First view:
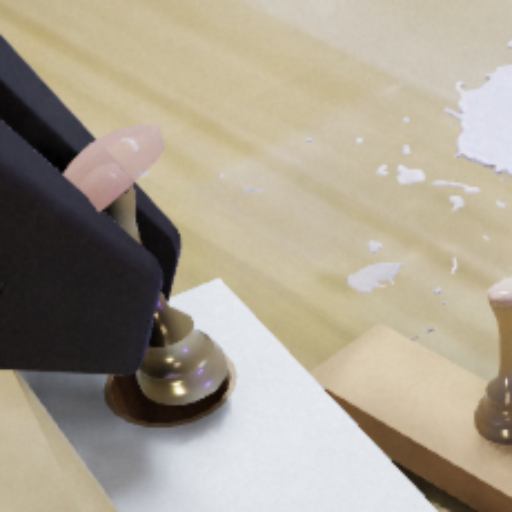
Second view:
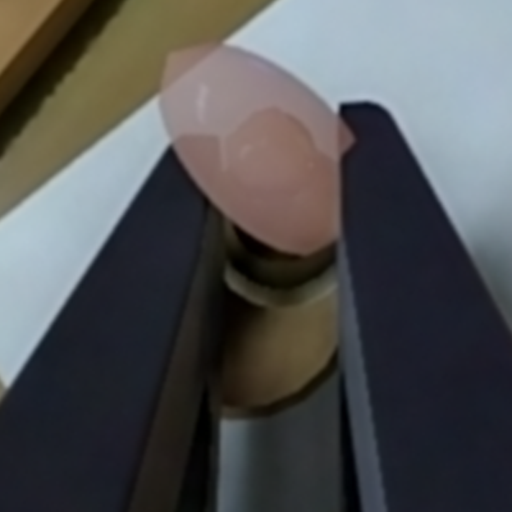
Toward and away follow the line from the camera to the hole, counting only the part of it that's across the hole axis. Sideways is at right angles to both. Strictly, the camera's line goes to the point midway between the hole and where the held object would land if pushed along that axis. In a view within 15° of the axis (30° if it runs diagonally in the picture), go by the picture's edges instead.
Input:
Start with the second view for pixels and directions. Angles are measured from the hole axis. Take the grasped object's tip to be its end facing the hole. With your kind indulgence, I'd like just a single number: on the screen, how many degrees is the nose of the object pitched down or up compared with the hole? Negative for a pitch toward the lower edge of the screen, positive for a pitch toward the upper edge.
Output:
+5°

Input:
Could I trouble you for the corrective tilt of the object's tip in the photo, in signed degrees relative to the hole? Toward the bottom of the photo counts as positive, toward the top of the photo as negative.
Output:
+5°

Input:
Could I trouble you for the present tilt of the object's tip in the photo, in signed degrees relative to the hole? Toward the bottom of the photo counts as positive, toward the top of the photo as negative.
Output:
-5°

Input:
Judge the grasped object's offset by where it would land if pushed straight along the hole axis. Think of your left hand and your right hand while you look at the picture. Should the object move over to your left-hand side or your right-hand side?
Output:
It should move over to the left-hand side.

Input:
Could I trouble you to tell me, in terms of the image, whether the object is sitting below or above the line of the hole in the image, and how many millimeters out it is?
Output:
Above, 4 mm

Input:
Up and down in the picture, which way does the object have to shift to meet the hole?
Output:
Down
